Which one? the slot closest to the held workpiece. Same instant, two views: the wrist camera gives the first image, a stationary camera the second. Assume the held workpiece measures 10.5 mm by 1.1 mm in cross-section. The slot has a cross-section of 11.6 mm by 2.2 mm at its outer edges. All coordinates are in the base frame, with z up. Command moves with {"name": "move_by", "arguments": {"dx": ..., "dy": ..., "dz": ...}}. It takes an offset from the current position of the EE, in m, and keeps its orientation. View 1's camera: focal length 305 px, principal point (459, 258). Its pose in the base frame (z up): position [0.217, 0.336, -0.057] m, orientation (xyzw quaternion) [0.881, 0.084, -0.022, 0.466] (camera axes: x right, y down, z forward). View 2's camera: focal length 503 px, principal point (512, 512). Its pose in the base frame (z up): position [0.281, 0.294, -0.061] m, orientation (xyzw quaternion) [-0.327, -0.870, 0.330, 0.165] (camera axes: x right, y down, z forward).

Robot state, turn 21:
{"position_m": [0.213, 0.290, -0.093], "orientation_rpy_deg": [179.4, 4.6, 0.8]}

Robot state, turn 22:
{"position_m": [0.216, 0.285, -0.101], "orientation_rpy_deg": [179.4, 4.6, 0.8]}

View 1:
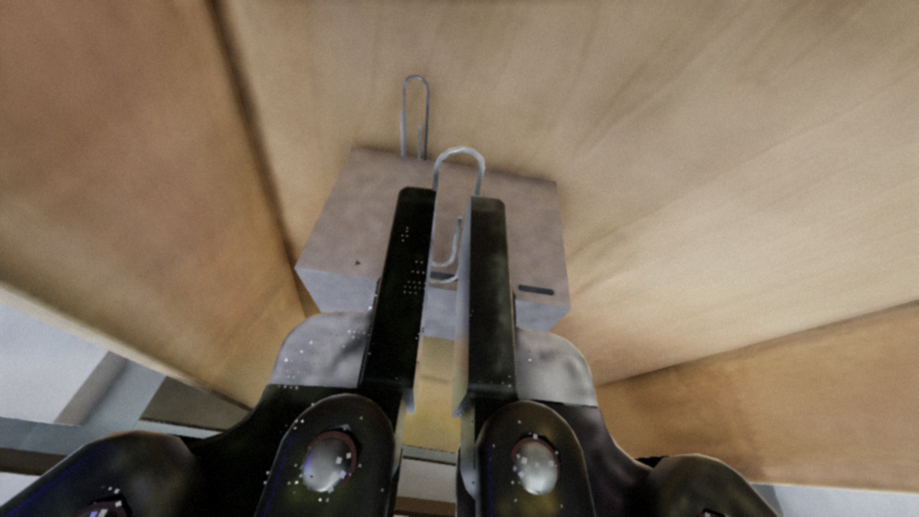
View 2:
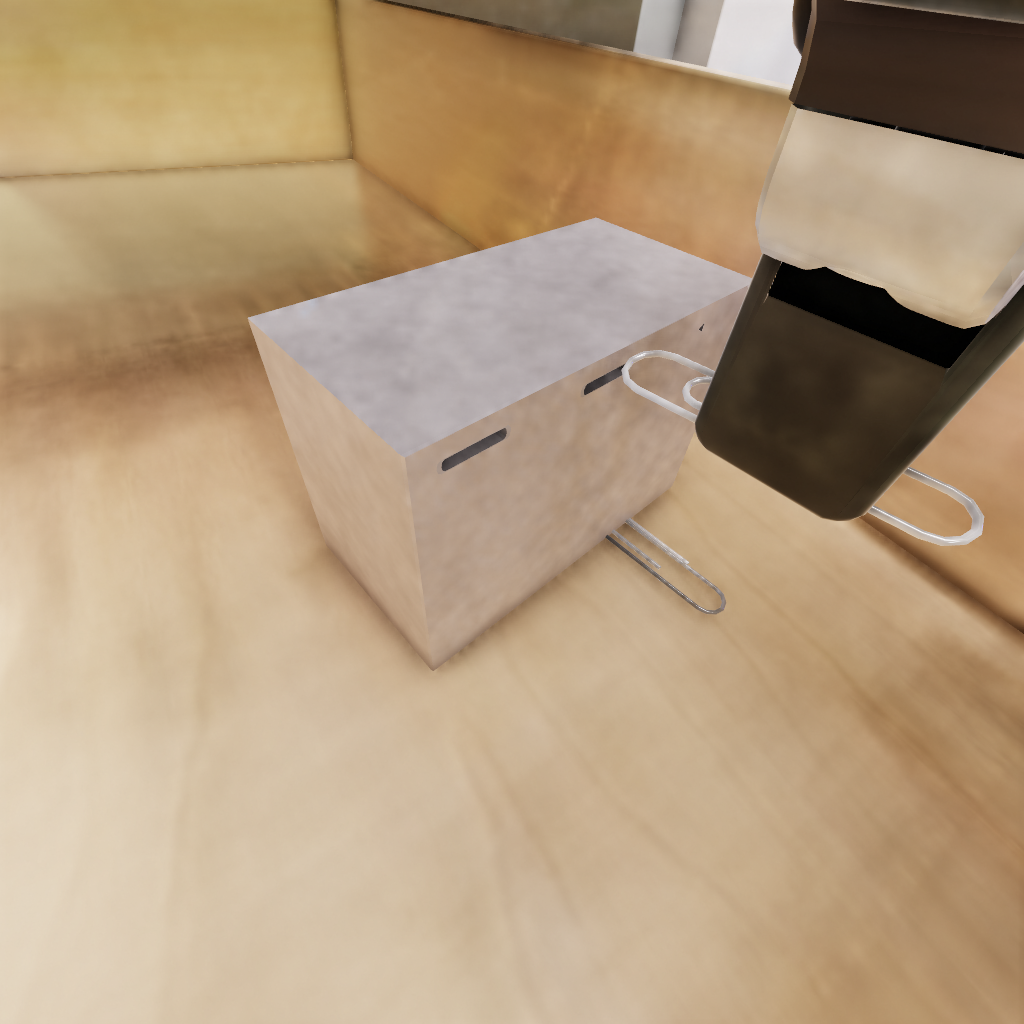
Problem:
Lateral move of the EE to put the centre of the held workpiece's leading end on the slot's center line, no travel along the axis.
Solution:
{"name": "move_by", "arguments": {"dx": 0.002, "dy": 0.000, "dz": -0.004}}
